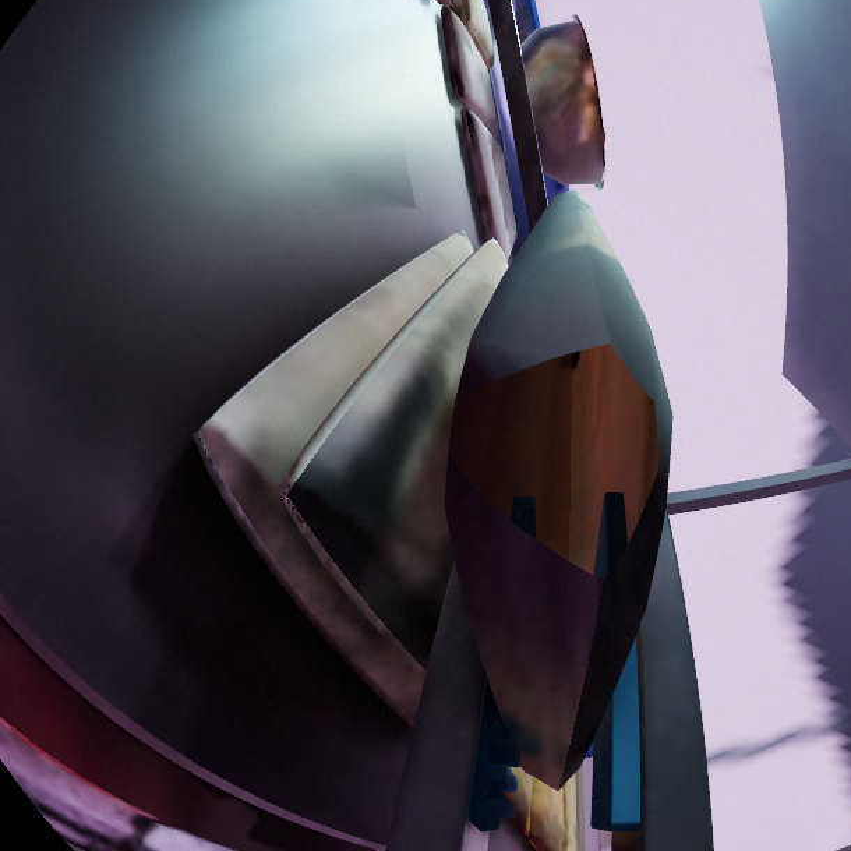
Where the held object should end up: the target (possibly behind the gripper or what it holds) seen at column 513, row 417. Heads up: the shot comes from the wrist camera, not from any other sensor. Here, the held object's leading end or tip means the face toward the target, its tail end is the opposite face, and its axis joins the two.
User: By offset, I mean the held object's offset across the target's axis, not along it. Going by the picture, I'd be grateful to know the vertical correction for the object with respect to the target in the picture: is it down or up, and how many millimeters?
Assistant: Down, 11.4 mm
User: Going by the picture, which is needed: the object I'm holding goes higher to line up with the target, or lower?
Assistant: lower
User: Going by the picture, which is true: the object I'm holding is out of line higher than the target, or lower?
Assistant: higher
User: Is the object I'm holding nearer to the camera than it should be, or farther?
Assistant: It's nearer than it should be.
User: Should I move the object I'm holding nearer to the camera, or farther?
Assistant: I should move it farther.
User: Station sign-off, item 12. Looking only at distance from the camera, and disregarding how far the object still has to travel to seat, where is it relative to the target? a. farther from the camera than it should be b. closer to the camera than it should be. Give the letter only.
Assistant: b
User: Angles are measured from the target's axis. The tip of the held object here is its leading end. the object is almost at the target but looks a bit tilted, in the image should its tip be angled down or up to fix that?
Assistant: its tip should be angled down.
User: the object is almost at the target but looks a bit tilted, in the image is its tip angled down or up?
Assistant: its tip is angled up.
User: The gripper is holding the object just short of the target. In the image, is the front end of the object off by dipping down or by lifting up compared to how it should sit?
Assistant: up
